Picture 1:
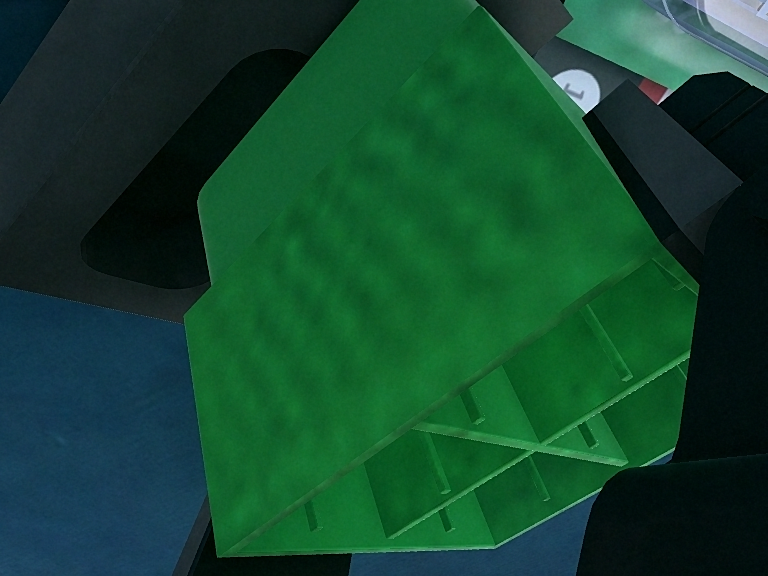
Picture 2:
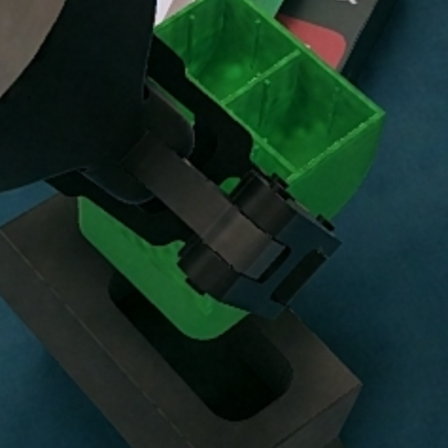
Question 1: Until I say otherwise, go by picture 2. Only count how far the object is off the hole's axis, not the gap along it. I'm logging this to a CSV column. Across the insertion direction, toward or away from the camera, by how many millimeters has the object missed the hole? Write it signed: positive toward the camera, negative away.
-20.1
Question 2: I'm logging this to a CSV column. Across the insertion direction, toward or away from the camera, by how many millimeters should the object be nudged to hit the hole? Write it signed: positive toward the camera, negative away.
20.1
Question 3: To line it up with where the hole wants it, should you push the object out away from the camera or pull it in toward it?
Pull in
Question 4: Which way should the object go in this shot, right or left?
It should go right.
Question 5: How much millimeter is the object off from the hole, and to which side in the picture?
14.2 mm to the left
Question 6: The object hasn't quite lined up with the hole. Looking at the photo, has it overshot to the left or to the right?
It has overshot to the left.
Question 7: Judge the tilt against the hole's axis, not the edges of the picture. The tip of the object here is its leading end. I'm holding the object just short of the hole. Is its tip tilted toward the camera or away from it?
Away from the camera.
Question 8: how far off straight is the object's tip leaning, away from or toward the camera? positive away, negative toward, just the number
+1.8°
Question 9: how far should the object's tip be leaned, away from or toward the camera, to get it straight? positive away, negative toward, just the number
-1.8°
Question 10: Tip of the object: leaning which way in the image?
Right
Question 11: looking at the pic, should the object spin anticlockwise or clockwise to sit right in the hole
clockwise
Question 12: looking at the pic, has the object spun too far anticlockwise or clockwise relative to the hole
anticlockwise
